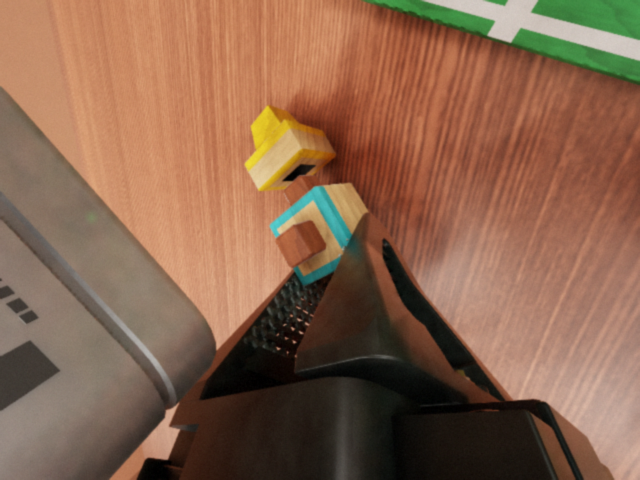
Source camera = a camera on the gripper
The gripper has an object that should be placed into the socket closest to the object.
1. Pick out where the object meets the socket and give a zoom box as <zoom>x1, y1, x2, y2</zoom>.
<zoom>270, 150, 410, 290</zoom>
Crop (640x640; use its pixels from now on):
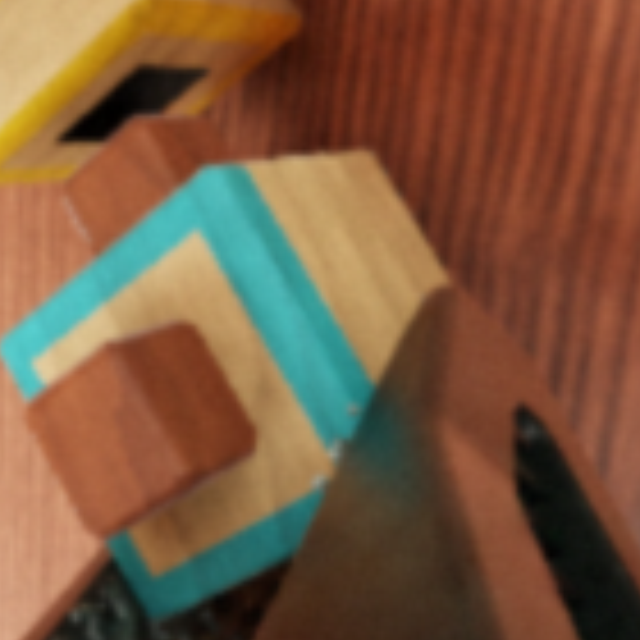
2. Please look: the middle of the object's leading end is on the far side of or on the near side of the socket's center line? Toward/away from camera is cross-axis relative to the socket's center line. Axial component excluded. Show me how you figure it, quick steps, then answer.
Leading end at [130, 146], socket at [133, 106]
Gap along the axis ≈ 5.9 mm
Pushed straight in, it lands at [103, 96]
Its miss has a component of 23.9 px to the near side
Scale that way ≈ 3.34 px/mm
Offset = 23.9 / 3.34 = 7.2 mm
Answer: near side
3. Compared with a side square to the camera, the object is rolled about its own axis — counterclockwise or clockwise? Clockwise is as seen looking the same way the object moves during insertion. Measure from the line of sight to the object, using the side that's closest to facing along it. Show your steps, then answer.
Across its leading end, its midline runs from [89, 183] to [174, 106]
Square to the camera, that would run from [73, 180] to [188, 112]
So it's rolled about 33° counterclockwise
Answer: counterclockwise
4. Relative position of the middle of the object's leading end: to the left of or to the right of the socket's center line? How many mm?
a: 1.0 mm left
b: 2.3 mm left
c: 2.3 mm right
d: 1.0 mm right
b
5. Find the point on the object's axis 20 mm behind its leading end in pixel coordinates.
[229, 316]
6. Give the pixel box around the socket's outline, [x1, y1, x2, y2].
[50, 64, 214, 144]
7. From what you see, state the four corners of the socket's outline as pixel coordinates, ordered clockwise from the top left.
[50, 144], [140, 64], [214, 69], [128, 141]
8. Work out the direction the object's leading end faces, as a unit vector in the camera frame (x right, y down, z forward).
[-0.50, -0.86, 0.07]
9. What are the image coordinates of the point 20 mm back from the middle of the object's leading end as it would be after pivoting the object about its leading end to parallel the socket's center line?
[225, 318]
